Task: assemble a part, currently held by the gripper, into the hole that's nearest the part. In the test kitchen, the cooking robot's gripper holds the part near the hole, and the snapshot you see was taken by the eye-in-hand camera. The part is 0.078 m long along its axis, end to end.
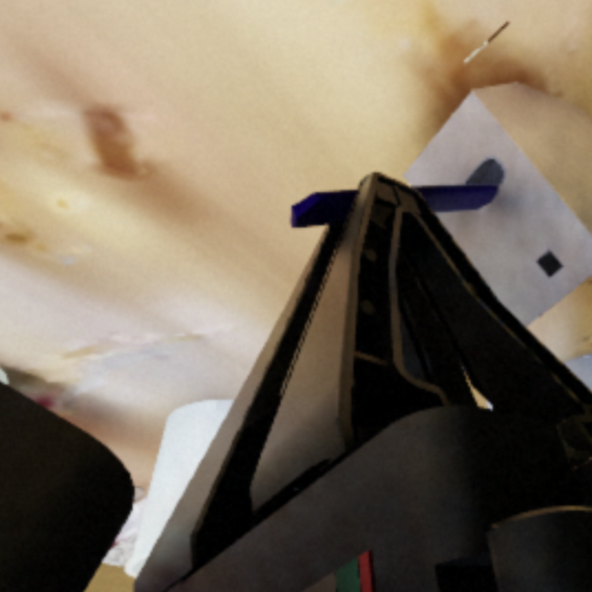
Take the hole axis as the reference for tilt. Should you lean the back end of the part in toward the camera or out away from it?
away
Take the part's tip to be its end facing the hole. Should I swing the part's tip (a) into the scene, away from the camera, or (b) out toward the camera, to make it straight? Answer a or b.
b
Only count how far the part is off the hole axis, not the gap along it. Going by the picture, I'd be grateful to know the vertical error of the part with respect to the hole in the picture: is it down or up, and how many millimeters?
Down, 5.1 mm
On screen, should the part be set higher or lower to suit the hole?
higher
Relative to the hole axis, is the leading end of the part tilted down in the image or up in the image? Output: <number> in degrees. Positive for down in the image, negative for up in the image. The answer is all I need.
10
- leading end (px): [490, 196]
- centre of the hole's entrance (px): [483, 181]
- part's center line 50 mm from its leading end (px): [385, 203]
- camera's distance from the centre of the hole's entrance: 19.7 cm
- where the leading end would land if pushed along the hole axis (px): [491, 196]
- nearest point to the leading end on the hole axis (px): [483, 181]
